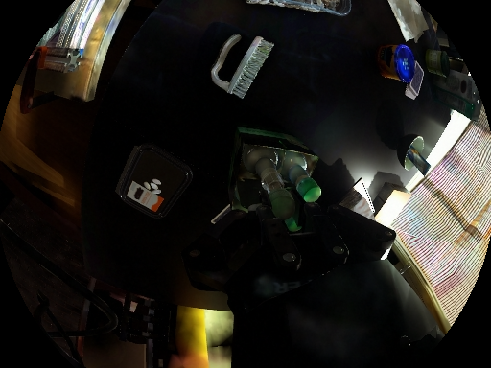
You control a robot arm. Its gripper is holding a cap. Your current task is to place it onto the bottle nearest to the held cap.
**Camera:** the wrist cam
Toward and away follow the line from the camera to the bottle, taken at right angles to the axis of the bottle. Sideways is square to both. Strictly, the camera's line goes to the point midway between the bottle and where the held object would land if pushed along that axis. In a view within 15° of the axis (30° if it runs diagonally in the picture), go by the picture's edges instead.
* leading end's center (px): (278, 199)
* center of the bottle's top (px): (275, 188)
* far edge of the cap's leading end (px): (283, 209)
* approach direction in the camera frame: [-0.16, -0.57, 0.80]
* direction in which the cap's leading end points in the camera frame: [-0.01, -0.34, 0.94]
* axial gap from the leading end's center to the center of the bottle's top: 1.78 cm
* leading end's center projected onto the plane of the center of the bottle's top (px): (273, 188)
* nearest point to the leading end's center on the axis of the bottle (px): (280, 198)
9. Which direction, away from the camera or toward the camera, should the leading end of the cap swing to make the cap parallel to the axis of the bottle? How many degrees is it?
toward, 18°
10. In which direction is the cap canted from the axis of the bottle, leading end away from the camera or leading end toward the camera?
away
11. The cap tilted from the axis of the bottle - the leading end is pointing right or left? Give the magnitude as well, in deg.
right, 1°
